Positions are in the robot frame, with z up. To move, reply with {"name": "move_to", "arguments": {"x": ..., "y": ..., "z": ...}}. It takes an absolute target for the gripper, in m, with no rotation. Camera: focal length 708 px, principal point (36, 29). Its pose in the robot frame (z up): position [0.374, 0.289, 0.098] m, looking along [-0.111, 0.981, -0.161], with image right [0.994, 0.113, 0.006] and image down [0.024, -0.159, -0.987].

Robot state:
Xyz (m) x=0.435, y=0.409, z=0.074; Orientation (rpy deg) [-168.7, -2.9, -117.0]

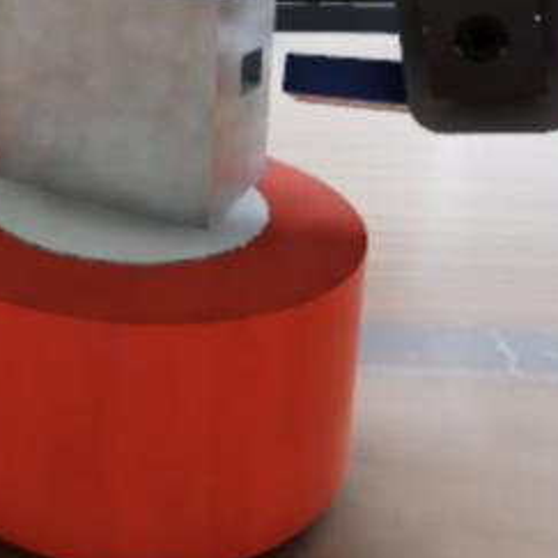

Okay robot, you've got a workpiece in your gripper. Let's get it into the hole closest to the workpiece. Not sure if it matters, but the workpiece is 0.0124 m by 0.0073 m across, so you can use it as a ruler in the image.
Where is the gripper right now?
x=0.435, y=0.409, z=0.074
